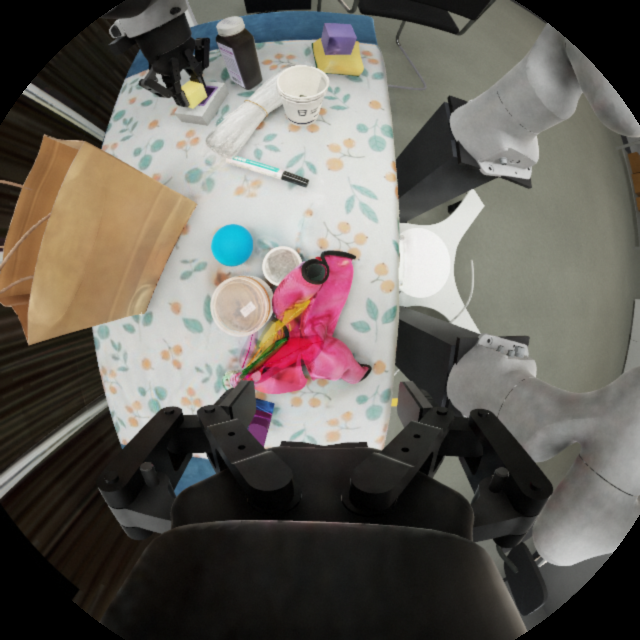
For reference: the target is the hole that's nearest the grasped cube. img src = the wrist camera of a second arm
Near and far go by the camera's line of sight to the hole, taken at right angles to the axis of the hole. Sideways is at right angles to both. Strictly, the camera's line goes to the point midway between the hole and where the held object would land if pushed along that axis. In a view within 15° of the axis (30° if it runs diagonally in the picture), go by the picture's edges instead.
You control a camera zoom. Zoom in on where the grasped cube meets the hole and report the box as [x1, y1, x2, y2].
[150, 50, 250, 150]
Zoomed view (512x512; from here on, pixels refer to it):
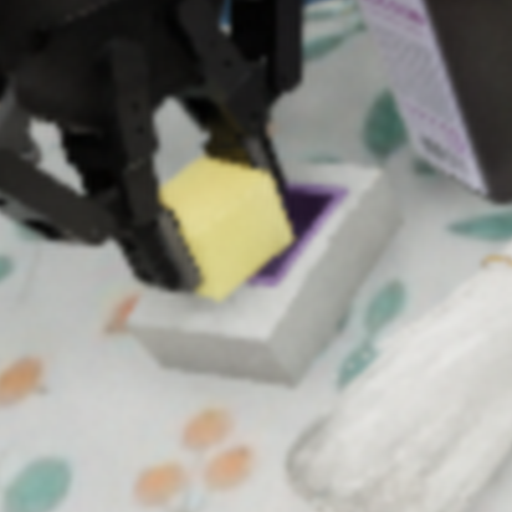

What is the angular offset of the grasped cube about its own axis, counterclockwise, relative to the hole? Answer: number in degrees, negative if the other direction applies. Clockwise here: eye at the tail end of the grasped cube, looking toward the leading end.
-10

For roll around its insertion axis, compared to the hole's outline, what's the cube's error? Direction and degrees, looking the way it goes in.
Clockwise 10°

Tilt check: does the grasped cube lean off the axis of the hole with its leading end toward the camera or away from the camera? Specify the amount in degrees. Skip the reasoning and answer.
Toward, 6 degrees

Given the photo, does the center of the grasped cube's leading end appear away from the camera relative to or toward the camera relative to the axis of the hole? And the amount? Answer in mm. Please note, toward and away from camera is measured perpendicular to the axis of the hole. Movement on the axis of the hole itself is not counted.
Unclear from this view: somewhere between 11.0 mm toward and 2.0 mm away. I'd look again from closer, or from another side.

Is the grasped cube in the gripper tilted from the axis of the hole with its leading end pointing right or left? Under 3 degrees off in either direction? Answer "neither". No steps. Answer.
Left

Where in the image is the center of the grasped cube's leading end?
(221, 259)

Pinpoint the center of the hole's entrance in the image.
(259, 230)

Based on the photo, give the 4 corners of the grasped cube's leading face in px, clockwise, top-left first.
(150, 281), (220, 219), (295, 240), (224, 303)

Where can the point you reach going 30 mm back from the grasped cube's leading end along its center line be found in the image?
(201, 201)

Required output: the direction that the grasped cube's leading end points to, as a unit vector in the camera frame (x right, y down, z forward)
[-0.14, 0.00, 0.99]

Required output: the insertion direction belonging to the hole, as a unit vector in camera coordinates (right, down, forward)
[-0.05, -0.17, 0.98]

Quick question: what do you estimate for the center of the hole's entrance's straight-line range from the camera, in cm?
54.0 cm

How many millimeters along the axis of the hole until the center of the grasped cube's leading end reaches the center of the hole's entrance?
Can't tell exactly at this size: about 0 to 15 mm. A closer look would settle it.

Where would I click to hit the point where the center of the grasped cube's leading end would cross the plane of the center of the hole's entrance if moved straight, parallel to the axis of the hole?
(226, 266)
